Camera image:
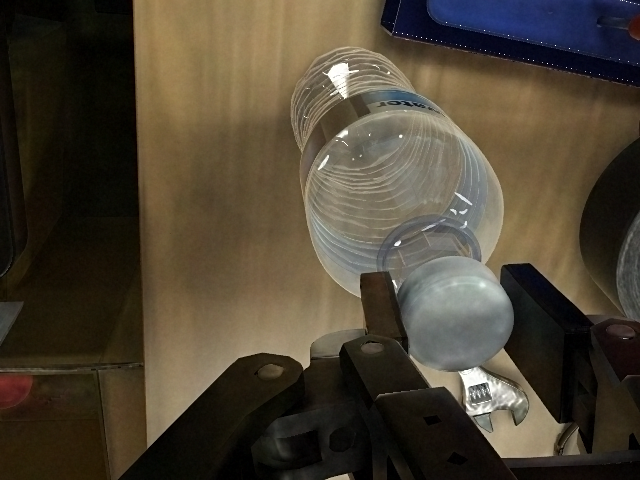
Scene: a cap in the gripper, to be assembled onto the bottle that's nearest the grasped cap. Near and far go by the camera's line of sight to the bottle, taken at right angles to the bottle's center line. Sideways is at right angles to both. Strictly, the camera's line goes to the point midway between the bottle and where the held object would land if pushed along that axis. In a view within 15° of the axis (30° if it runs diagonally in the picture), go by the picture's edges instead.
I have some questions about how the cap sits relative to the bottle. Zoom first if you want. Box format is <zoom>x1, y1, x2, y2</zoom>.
<zoom>330, 190, 550, 410</zoom>
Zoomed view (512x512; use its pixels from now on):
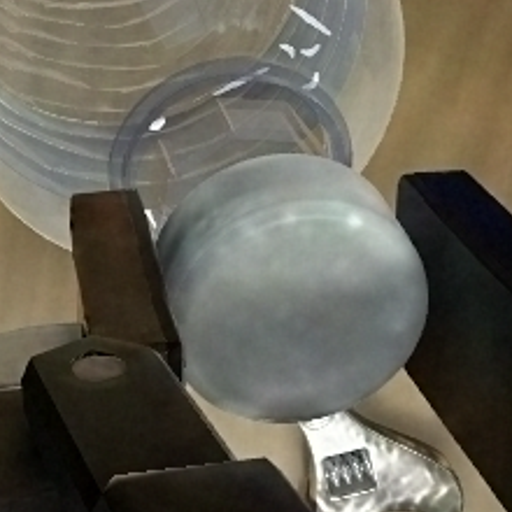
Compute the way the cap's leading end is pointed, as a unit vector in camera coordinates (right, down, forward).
[-0.05, -0.48, 0.88]
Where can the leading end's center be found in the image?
[274, 264]
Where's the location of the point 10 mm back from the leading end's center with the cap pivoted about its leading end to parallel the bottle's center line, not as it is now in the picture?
[298, 317]
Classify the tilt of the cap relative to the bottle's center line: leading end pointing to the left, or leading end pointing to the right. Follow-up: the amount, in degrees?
right, 1.9 deg
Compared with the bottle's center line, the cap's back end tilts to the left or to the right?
left
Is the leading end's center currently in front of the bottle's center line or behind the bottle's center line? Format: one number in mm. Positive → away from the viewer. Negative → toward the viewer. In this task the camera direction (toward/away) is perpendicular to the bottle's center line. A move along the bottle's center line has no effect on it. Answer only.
-3
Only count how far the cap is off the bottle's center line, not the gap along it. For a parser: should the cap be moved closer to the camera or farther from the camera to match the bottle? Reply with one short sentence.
It should be moved farther from the camera.
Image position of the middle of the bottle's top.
[250, 209]
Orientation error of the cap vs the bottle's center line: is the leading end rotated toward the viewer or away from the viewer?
toward
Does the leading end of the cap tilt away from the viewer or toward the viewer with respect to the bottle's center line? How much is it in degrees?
toward, 1.9 deg
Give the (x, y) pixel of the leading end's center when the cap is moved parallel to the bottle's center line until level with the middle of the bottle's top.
[240, 191]
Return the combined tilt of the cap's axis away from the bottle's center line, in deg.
2.7 deg
